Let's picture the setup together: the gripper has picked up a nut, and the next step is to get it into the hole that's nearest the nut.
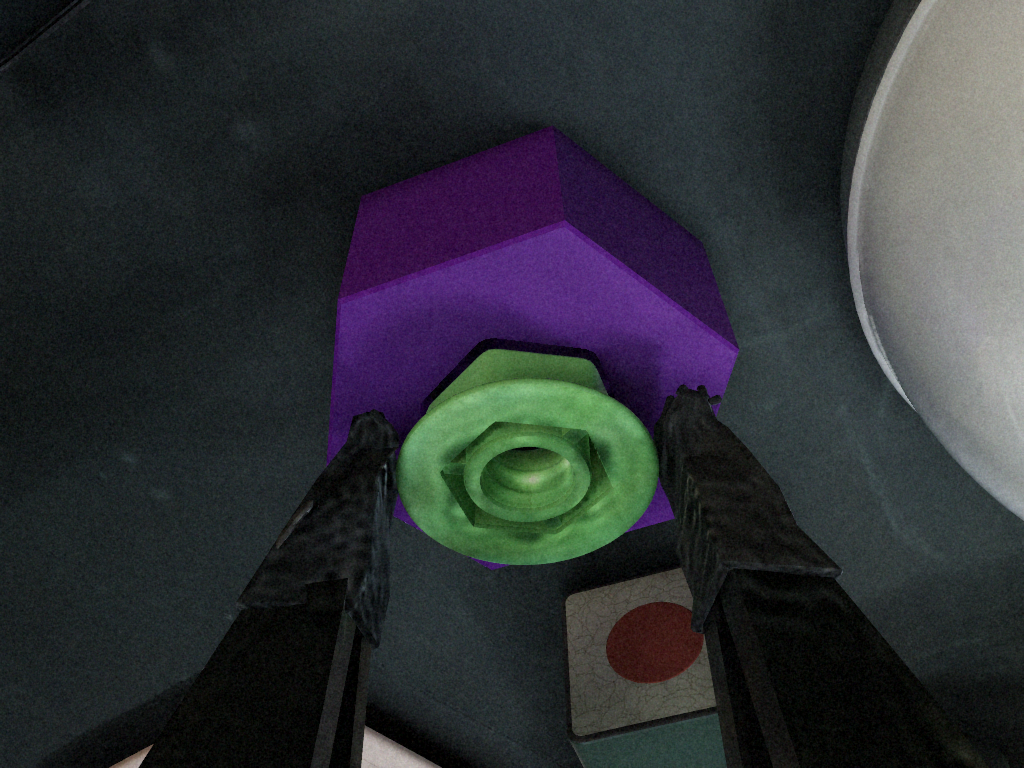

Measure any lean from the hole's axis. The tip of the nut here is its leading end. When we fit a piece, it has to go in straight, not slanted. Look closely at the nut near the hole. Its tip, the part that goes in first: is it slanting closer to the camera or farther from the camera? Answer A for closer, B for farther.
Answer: A
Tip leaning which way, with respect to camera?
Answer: Toward the camera.
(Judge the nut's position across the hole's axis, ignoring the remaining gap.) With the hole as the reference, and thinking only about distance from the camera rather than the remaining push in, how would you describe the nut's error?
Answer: Closer to the camera than the target
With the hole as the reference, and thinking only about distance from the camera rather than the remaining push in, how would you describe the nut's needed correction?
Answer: Further from the camera
